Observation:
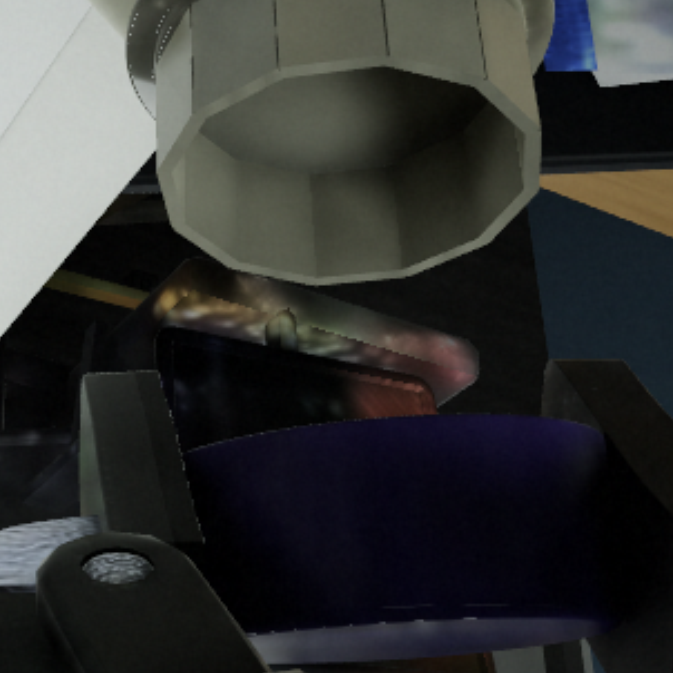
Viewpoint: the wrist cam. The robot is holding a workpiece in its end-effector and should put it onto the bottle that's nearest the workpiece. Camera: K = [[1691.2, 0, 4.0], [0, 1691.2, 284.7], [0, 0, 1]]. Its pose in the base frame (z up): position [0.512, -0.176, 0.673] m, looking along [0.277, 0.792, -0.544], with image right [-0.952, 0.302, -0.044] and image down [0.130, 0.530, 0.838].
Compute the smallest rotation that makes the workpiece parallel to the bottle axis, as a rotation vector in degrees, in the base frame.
[16, -1, 0]
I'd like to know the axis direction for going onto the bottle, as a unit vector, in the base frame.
[0.00, 0.00, -1.00]
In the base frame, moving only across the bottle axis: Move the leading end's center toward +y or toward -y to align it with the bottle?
-y
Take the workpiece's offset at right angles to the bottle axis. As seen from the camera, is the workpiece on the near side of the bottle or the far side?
far
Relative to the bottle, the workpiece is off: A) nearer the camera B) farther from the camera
B
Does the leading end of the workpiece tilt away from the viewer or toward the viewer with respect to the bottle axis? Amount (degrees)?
Toward, 16°
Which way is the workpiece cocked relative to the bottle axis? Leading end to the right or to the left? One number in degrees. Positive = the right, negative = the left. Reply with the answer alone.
-1
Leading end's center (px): (372, 457)
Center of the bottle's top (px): (348, 181)
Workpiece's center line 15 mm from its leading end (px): (388, 622)
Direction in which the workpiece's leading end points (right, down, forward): [-0.03, -0.96, 0.29]
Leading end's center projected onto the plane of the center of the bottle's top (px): (356, 265)
